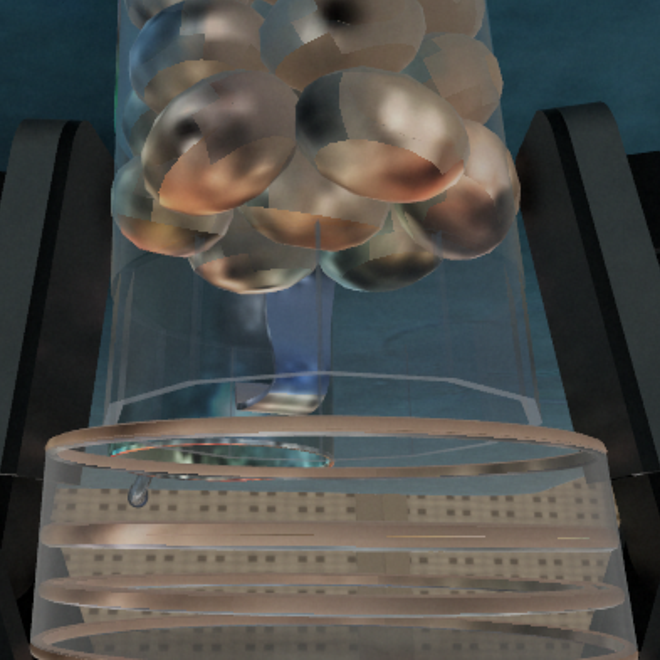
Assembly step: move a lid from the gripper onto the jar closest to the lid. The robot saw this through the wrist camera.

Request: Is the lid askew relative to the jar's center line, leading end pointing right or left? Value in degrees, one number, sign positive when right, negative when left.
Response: +1
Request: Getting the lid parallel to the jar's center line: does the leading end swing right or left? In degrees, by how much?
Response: left, 1°
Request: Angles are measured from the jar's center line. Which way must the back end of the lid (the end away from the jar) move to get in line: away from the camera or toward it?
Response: Toward it
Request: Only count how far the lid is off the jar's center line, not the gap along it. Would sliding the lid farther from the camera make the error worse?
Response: No
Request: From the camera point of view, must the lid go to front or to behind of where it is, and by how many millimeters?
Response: To behind, 8.6 mm
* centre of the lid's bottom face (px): [322, 448]
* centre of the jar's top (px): [321, 425]
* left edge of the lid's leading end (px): [55, 447]
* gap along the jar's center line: 3.9 mm
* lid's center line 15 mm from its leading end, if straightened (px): [326, 614]
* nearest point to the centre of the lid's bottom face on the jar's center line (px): [322, 462]
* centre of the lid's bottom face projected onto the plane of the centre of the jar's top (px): [321, 409]
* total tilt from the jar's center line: 5°
